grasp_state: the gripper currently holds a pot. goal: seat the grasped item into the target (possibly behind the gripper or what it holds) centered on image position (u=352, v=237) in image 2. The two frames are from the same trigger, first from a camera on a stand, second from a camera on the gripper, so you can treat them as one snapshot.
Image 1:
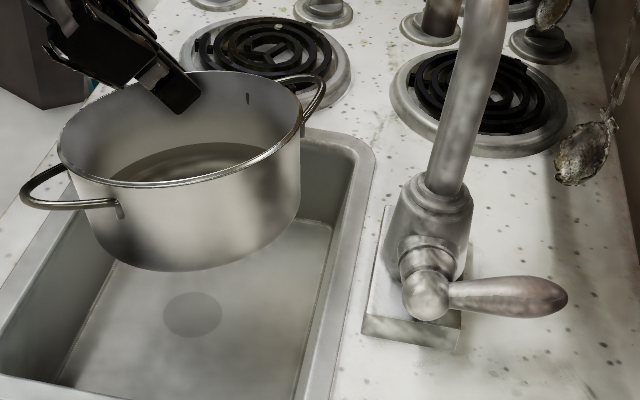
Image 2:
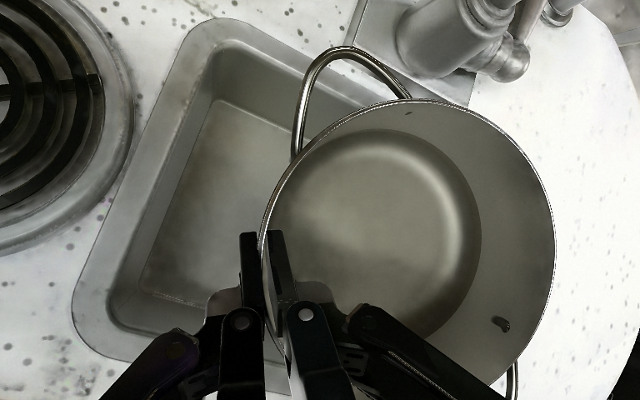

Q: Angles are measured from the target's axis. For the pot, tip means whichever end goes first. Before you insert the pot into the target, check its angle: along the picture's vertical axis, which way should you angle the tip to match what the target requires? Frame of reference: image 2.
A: Down
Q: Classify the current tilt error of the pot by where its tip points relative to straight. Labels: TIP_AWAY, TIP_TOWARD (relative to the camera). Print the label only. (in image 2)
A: TIP_AWAY
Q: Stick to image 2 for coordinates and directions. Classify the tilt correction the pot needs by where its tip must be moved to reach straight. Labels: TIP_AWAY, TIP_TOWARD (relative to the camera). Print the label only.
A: TIP_TOWARD
